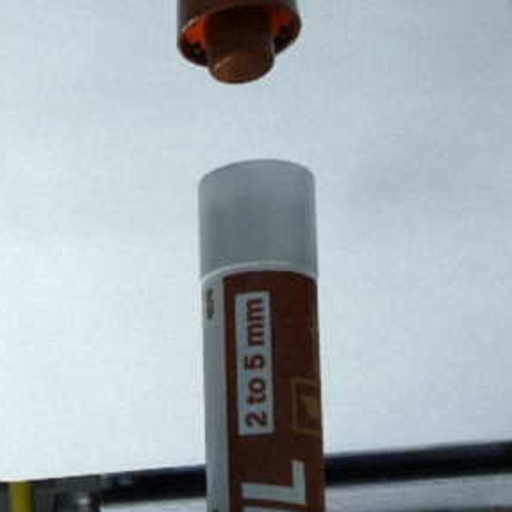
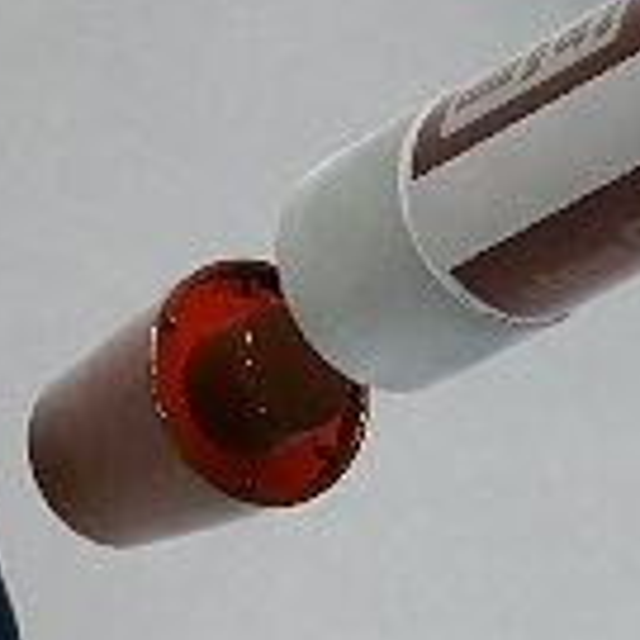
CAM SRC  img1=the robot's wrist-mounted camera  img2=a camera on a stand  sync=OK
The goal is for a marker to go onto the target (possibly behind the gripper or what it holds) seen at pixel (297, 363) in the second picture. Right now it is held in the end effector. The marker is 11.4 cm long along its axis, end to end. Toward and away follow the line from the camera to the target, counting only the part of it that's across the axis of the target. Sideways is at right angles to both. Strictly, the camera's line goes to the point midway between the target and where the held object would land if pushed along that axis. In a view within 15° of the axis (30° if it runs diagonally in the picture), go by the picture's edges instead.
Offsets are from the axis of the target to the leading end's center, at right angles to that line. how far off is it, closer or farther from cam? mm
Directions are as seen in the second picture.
closer, 1.9 mm
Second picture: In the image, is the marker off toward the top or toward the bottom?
Top
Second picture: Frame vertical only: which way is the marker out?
Toward the top
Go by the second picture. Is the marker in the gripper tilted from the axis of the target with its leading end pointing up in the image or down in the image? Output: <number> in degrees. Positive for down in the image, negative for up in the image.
2
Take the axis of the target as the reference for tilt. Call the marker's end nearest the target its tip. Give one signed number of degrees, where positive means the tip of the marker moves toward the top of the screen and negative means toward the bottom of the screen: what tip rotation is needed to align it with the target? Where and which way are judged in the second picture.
2
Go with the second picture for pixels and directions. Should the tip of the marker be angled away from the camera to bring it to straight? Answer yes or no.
yes
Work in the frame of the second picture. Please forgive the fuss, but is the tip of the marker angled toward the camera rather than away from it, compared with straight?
Yes
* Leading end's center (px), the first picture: [255, 182]
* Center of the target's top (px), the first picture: [241, 70]
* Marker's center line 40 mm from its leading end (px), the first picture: [263, 438]
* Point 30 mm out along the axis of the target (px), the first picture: [260, 258]
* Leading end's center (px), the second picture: [379, 275]
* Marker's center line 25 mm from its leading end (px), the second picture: [583, 162]
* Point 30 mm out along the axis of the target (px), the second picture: [519, 255]
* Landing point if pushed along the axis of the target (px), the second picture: [259, 334]
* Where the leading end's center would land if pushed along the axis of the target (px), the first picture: [245, 81]
